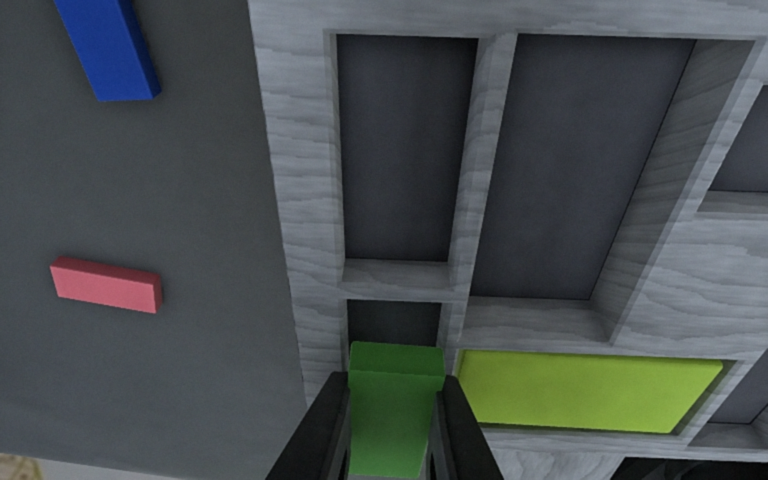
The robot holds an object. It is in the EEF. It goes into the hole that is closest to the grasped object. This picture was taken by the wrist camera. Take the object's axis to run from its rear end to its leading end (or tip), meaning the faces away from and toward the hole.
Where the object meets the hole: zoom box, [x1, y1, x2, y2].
[250, 200, 530, 480]
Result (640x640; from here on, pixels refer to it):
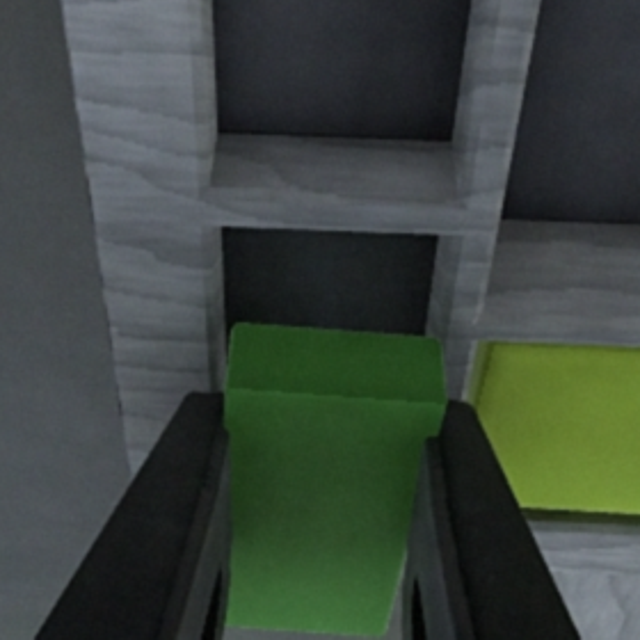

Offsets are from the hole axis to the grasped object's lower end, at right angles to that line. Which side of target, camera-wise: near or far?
Far.

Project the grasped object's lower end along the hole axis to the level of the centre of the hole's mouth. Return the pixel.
(318, 438)

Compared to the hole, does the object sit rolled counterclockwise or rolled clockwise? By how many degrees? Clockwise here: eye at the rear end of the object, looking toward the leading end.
3° clockwise

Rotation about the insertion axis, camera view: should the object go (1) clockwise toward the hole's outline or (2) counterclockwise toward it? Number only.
2

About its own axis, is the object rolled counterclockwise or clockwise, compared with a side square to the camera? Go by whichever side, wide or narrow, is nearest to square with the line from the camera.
Clockwise

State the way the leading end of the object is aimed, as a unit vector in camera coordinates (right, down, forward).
[0.03, -0.61, 0.79]

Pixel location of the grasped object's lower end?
(317, 461)

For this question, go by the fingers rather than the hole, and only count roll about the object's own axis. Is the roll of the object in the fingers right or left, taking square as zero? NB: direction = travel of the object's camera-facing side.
Right

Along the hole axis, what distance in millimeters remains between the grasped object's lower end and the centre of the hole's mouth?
3 mm

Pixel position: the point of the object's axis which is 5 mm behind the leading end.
(316, 506)

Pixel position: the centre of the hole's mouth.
(323, 396)

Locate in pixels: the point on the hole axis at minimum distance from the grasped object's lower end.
(323, 419)
